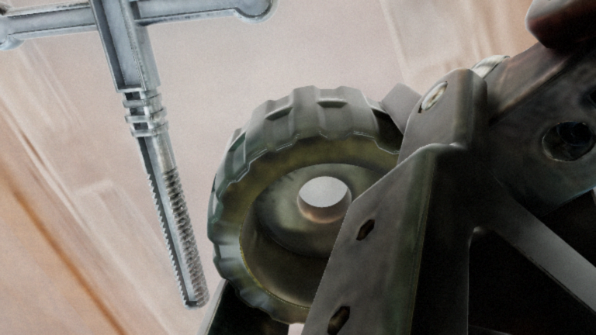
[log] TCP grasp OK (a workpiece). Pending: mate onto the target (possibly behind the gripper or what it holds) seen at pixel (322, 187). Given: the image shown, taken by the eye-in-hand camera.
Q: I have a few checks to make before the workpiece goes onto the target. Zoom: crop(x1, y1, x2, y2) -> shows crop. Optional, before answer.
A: crop(170, 35, 470, 335)
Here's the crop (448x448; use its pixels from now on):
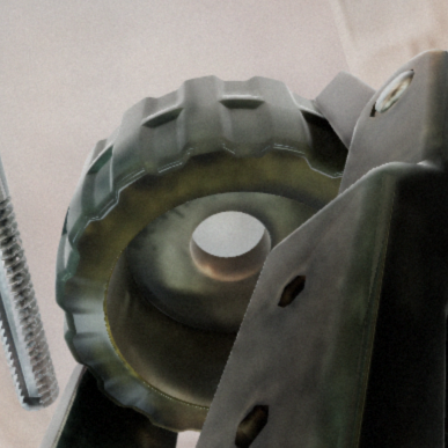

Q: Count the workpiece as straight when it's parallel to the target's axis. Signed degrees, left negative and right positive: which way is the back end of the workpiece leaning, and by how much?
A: +5°

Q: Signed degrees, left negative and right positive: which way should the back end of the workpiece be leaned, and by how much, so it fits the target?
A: -5°

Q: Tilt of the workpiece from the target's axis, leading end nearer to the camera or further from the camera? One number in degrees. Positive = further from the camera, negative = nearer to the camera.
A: -4

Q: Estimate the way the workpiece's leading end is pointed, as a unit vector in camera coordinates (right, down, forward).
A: [-0.01, -0.44, 0.90]

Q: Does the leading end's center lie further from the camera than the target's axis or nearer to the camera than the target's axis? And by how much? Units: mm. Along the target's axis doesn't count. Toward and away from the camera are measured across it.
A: 2.8 mm nearer

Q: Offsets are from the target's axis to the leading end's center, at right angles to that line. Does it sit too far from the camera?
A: No.

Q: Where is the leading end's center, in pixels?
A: (227, 222)

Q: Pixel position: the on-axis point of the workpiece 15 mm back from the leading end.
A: (232, 262)

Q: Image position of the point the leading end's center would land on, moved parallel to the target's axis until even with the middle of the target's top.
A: (227, 216)

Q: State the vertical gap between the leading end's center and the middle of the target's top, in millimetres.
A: 3.2

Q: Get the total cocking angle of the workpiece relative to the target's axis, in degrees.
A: 7
